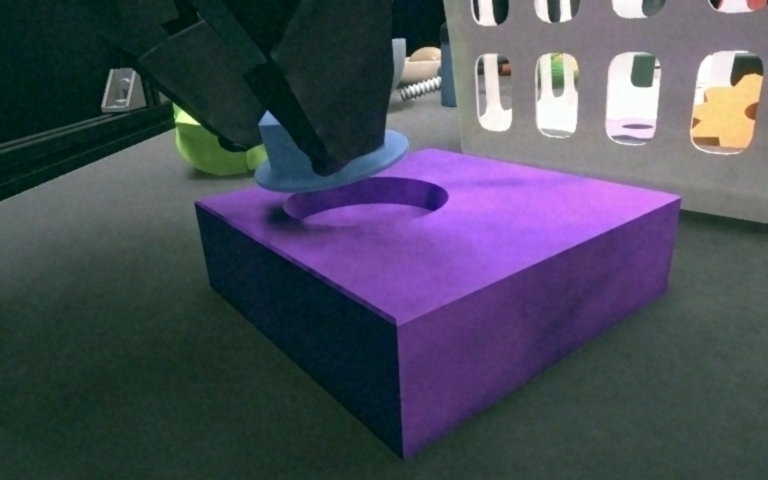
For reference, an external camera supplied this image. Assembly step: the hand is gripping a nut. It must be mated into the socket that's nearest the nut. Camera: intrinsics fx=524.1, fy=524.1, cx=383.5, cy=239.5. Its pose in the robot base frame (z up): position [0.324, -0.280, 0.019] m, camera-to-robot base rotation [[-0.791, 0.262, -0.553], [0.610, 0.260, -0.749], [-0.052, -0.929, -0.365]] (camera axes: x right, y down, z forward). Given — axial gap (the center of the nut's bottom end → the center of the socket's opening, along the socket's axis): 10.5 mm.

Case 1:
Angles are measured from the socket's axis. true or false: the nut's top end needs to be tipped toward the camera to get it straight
false

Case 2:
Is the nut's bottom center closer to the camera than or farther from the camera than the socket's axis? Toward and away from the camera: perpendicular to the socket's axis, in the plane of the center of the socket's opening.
Closer

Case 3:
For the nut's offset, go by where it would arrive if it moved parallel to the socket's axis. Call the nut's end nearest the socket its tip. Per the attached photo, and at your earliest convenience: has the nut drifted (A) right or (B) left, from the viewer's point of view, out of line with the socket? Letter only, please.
B

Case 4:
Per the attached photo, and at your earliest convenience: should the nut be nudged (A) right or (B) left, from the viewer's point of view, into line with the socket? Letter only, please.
A

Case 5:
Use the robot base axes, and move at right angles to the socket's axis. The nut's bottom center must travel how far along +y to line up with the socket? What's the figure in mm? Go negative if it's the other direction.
-1.0

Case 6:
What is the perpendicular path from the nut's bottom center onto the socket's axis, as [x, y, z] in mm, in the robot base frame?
[-8.9, -1.0, 0.0]

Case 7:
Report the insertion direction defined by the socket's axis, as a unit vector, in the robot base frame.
[0.00, 0.00, -1.00]

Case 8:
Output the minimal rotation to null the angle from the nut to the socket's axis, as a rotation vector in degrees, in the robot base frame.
[0, -10, 0]
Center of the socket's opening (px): x=366, y=198
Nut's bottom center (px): x=332, y=161
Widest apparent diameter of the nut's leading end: 156 px
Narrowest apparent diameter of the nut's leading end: 49 px
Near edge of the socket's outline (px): x=370, y=225
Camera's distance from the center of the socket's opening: 12.4 cm
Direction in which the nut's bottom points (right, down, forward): [0.19, 0.87, 0.46]
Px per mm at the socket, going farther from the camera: 1.2
